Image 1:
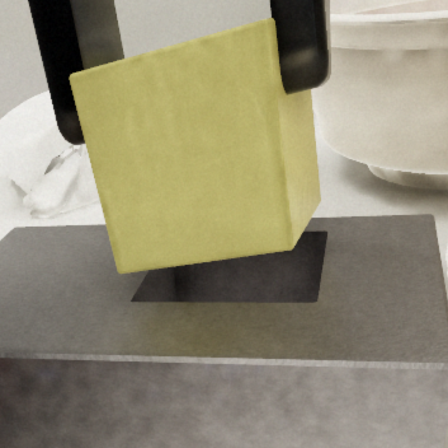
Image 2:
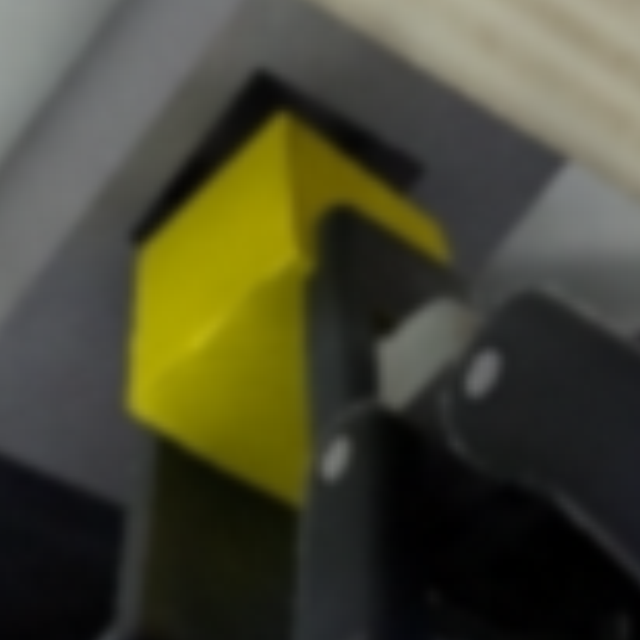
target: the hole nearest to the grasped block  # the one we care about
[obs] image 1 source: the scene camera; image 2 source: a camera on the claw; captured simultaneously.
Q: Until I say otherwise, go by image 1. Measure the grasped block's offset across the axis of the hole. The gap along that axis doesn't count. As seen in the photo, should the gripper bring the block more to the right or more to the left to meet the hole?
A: It should bring it more to the right.
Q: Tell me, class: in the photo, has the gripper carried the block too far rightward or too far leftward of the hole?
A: It has carried it too far leftward.
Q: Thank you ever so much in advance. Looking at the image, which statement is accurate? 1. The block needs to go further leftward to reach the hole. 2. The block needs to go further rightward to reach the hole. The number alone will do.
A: 2
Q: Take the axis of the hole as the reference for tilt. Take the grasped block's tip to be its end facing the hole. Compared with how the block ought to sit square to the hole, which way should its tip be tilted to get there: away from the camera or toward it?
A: Away from the camera
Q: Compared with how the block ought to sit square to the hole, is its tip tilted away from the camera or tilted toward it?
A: Toward it
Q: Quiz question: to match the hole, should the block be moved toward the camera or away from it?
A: Away from it
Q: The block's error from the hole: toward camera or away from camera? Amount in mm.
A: Toward camera, 1 mm.
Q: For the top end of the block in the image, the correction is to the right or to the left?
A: right
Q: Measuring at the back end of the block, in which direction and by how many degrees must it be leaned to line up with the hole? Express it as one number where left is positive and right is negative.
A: -7.1°
